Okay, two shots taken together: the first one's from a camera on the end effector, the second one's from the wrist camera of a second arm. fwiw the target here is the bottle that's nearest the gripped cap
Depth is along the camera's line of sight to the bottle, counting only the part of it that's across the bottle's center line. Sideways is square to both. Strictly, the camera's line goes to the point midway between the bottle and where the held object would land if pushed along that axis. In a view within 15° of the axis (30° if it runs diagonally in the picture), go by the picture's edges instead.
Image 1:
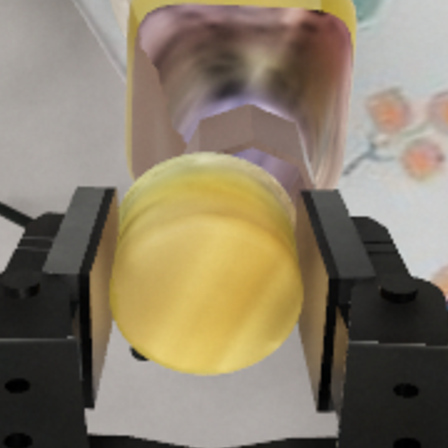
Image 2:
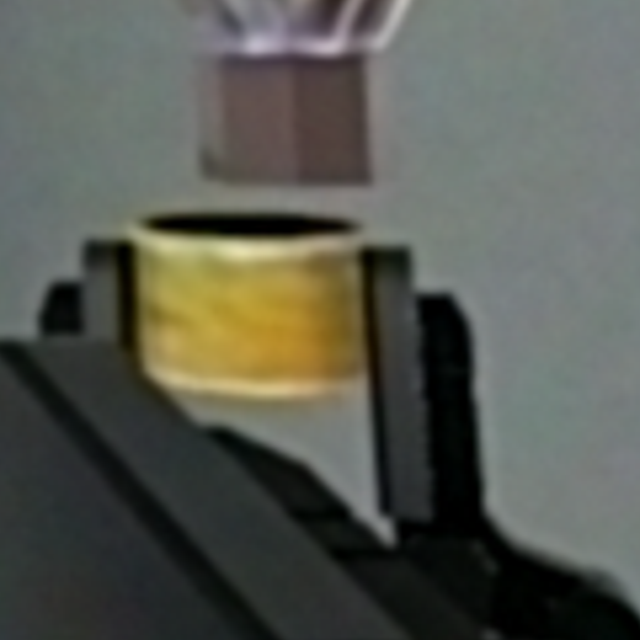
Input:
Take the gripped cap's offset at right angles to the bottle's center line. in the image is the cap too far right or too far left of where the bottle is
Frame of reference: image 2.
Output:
too far left

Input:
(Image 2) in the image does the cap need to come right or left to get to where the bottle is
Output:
right

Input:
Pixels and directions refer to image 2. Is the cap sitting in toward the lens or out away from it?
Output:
out

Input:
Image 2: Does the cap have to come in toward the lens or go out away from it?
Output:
in
